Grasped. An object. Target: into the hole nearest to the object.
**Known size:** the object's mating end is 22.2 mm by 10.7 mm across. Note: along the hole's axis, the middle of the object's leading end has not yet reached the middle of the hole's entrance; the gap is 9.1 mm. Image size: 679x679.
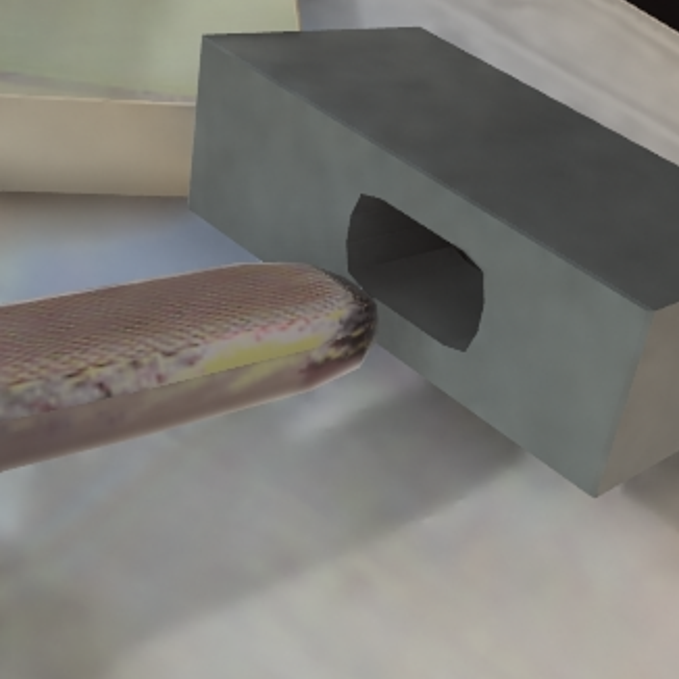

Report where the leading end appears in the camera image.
(356, 308)

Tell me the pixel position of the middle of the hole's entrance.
(412, 272)

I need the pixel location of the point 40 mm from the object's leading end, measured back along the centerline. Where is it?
(14, 376)

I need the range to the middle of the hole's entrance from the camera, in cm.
15.6 cm

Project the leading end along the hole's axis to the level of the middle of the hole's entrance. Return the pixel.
(409, 293)

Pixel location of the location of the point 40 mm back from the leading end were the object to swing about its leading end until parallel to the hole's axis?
(49, 396)

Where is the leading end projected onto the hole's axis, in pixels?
(359, 286)

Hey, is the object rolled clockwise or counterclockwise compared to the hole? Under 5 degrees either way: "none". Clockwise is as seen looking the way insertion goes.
counterclockwise

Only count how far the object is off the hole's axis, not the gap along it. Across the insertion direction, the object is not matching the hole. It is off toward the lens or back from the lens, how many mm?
Back from the lens, 1.8 mm.

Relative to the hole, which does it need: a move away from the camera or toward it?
toward

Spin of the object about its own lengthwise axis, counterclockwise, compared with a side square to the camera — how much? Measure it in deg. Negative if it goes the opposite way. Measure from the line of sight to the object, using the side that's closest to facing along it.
-27

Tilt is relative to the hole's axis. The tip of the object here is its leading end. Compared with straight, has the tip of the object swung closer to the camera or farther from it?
closer

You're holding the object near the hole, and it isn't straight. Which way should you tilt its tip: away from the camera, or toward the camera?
away

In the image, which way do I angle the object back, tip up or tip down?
Tip up

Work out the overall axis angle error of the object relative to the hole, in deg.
13 degrees
